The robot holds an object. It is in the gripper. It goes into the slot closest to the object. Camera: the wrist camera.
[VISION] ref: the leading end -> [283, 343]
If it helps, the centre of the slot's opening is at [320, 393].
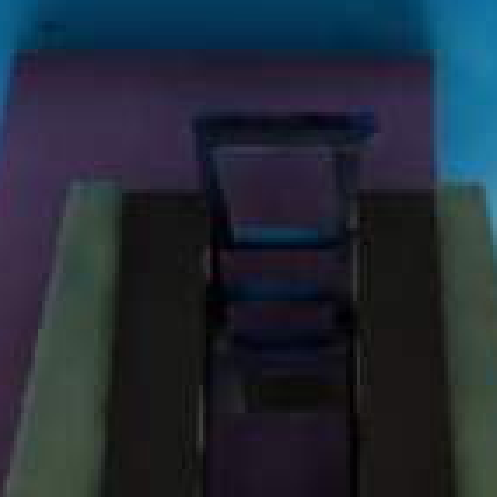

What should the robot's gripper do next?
Move the object 3.5 mm right and 5.1 mm closer to the camera. Then guide it straight in.

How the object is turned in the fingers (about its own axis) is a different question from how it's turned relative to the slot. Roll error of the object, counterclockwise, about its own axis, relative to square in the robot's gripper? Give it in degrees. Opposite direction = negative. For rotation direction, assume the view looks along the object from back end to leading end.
-1
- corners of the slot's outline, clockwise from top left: [239, 374], [401, 374], [401, 411], [236, 412]
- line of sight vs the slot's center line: 27°
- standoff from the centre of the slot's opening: 2.1 mm
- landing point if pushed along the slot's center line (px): [284, 353]
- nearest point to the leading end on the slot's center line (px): [319, 383]
